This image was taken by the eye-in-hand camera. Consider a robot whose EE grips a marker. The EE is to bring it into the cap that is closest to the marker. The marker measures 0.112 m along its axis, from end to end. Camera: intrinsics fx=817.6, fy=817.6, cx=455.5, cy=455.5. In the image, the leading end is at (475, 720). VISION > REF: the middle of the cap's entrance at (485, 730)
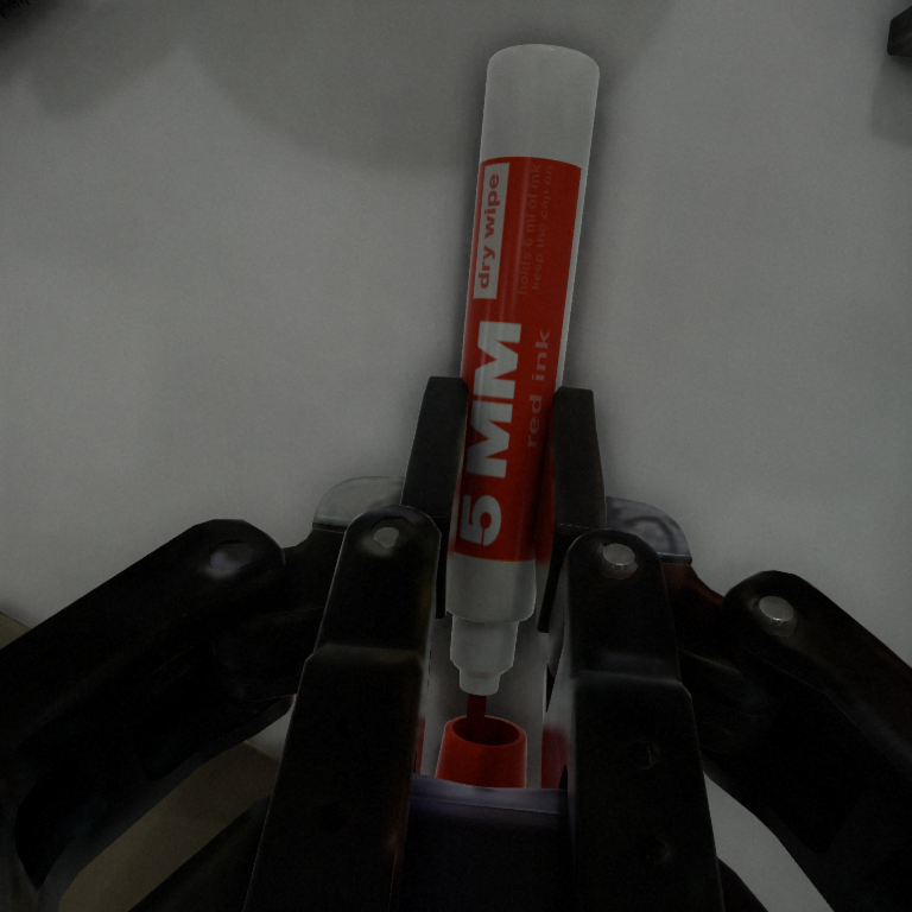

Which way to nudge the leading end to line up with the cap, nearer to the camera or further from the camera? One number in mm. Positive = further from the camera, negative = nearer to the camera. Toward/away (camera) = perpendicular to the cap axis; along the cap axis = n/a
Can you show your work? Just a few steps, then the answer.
Leading end at (475, 720), cap at (485, 730)
Gap along the axis ≈ 2.3 mm
Pushed straight in, it lands at (473, 732)
Its miss has a component of 3.7 px nearer to the camera
Scale that way ≈ 2.29 px/mm
Offset = 3.7 / 2.29 = 1.6 mm
Answer: 1.6

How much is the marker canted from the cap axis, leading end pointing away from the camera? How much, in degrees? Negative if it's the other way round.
2

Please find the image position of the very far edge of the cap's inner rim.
(486, 717)

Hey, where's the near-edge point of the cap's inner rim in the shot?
(484, 744)

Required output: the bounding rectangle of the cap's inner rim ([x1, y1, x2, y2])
[452, 717, 519, 745]

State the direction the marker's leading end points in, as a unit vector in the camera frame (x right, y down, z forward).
[-0.10, 0.99, 0.11]

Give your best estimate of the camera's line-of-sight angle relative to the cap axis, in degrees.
67

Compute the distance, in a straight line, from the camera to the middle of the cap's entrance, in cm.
15.4 cm

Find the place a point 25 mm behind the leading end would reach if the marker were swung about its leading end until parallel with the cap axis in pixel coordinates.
(489, 581)
